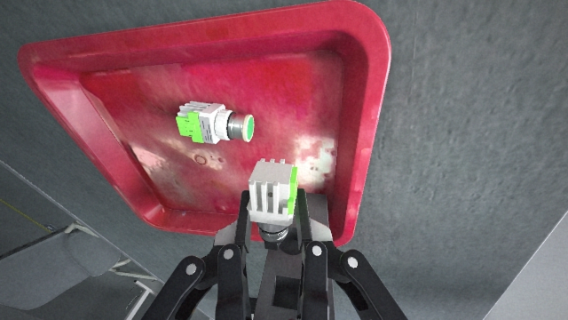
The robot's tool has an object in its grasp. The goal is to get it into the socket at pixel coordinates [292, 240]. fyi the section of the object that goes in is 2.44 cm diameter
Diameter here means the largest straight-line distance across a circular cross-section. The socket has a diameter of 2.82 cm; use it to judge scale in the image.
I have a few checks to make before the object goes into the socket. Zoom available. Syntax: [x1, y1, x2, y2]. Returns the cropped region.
[180, 110, 370, 300]
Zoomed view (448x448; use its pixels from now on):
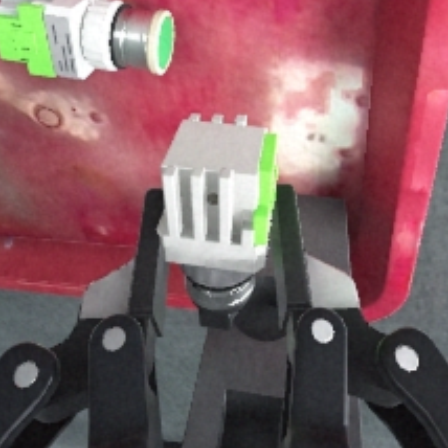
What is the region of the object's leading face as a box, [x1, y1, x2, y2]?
[198, 275, 239, 332]
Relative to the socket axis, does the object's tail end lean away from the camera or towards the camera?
away
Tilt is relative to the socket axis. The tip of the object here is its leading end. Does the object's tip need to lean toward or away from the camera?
It needs to lean away from the camera.
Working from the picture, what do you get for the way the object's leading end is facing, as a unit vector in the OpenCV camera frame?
[-0.03, 0.84, 0.54]
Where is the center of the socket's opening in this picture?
(264, 306)
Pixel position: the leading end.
(220, 302)
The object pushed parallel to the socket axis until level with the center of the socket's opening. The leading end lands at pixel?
(220, 325)
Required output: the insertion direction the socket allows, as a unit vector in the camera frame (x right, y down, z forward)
[-0.03, 0.82, 0.57]
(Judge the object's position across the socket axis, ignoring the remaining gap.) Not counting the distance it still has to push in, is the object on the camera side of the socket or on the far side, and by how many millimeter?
On the camera side, 9.2 mm.
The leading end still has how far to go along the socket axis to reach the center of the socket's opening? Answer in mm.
16.1 mm
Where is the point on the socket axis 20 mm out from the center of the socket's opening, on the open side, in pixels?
(267, 276)
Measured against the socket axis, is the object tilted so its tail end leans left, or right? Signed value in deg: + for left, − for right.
0
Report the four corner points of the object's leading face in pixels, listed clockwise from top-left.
(211, 275), (239, 279), (230, 332), (198, 327)
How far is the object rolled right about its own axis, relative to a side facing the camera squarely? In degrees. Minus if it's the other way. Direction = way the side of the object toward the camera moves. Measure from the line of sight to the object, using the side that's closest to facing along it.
-11
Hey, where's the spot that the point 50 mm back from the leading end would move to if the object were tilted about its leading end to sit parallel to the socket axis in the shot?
(220, 206)
